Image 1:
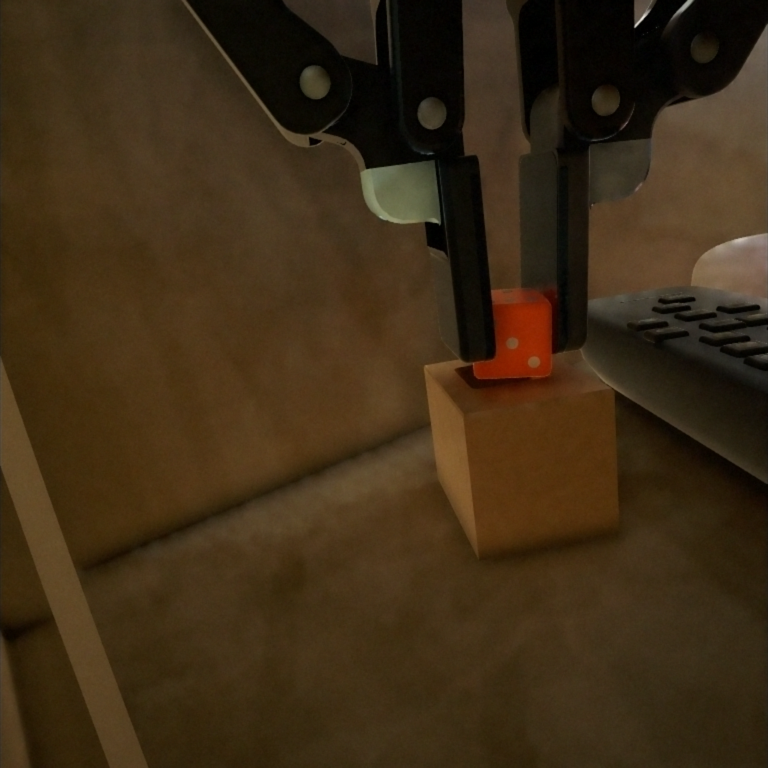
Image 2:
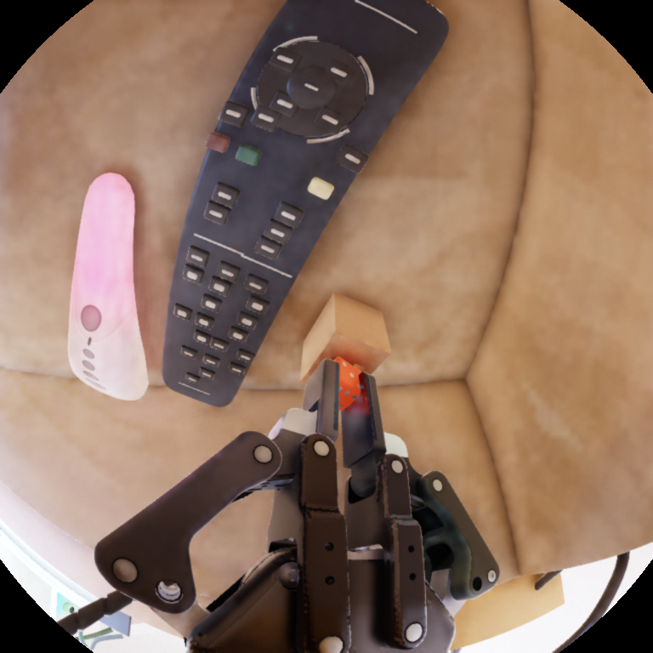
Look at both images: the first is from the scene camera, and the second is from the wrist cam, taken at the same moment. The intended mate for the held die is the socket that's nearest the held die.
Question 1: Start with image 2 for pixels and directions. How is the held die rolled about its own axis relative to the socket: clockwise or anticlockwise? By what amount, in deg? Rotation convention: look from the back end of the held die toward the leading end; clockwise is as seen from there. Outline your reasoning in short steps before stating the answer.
Across its leading end, its midline runs from (326, 364) to (351, 379)
Matched to the socket, that would run from (324, 366) to (353, 377)
So it's rolled about 14° clockwise
Answer: Clockwise, 14 degrees
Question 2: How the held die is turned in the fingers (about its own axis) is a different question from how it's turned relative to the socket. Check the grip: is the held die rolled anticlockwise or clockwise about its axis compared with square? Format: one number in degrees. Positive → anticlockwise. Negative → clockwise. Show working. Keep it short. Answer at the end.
Across its leading end, its midline runs from (326, 364) to (351, 379)
Square in the fingers, that would run from (324, 366) to (353, 377)
So it's rolled about 13° clockwise
Answer: -13
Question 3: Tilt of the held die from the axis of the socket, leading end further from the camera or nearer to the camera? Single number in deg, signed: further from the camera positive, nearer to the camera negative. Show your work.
Leading end at (339, 372)
10 mm back along its center line: (339, 388)
If it were straight, that would be at (339, 389)
The difference has a component of 1.2 px nearer to the camera
At about 1.35 px/mm, that's 1.2 / 1.35 = 0.9 mm
Its back end leans asin(0.9 / 10) = 5° that way, so its leading end points further from the camera
Answer: 5
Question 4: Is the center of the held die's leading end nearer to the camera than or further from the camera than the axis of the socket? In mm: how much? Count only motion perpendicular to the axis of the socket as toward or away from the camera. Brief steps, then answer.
Image 2: leading end at (339, 372), socket at (340, 373)
Image 1: leading end at (509, 367), socket at (502, 371)
Let g be the gap along the axis, d the offset away from image 2's camera, and s the offset to the right in image 2
s ≈ -0.3 mm
In image 2 it looks -0.4 mm out along the axis: 0.77 g + 0.64 d = -0.4
In image 1 it looks 1.7 mm across the axis (right is positive): -0.72 d - 0.69 s = 1.7
Solving: g = 1.2 mm, d = -2.1 mm
Answer: Nearer, 2.1 mm
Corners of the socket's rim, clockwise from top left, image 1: (452, 368), (527, 355), (558, 375), (473, 389)
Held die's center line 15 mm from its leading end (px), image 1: (508, 297)
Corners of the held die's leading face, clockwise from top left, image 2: (316, 373), (338, 354), (362, 370), (340, 387)
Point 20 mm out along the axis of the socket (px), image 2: (341, 408)
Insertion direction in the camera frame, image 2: [0.01, -0.65, 0.76]
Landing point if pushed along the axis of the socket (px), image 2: (339, 370)
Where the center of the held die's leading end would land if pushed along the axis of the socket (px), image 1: (510, 372)
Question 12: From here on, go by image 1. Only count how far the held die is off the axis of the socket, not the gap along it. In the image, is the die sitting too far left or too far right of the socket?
Right
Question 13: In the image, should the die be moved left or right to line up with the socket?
Left
